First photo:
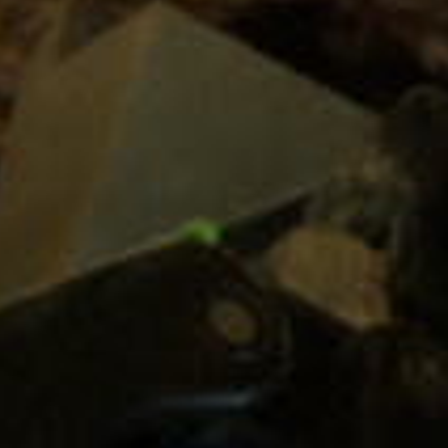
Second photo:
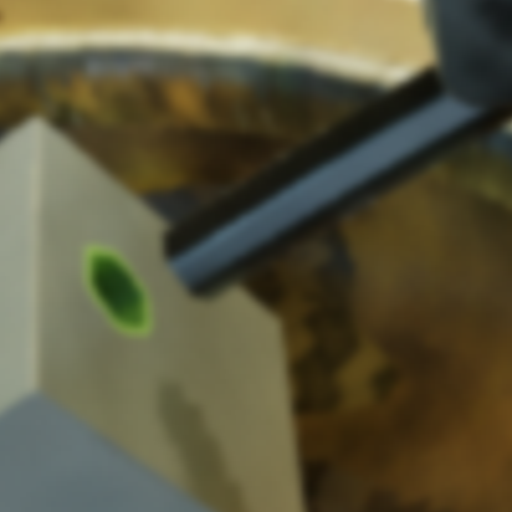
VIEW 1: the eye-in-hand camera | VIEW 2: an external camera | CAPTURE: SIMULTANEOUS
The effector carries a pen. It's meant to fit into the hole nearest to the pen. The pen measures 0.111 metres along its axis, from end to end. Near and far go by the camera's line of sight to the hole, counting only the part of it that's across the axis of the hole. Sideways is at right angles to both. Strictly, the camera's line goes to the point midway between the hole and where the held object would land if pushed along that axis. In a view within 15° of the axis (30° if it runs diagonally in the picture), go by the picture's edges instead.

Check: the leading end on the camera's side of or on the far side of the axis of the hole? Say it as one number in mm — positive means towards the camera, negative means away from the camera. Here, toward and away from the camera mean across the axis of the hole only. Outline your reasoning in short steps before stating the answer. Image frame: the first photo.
The first photo: leading end at (245,246), hole at (204,259)
The second photo: leading end at (188,265), hole at (118,290)
Let g be the gap along the axis, d the offset away from the first photo's camera, and s the offset downward in the first photo
s ≈ 0.1 mm
In the first photo it looks 5.3 mm out along the axis: 0.49 g + 0.87 d = 5.3
In the second photo it looks 7.0 mm out along the axis: 0.89 g - 0.09 d - 0.44 s = 7.0
Solving: g = 8.1 mm, d = 1.5 mm
Answer: -1.5
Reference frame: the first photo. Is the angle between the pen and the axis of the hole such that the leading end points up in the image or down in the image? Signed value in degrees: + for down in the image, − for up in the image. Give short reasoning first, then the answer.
Leading end at (245,246)
10 mm back along its center line: (283,231)
If it were straight, that would be at (285,232)
The difference has a component of 1.4 px up in the image
At about 8.36 px/mm, that's 1.4 / 8.36 = 0.2 mm
Its rear end leans asin(0.2 / 10) = 1° that way, so its leading end points down in the image
Answer: +1
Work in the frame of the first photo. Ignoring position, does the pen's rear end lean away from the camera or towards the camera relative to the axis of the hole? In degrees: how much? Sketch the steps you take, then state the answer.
If it were straight, the pen would be seen about 31° from end-on
It's seen about 30° from end-on
Its rear end leans 31 - 30 = 1° towards the camera, so its leading end points away from the camera
Answer: Towards, 1°
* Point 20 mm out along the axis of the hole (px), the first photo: (283,232)
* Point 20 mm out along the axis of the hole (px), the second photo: (281,191)
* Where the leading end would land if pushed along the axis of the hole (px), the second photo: (124,304)
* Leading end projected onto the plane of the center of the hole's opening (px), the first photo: (215,256)
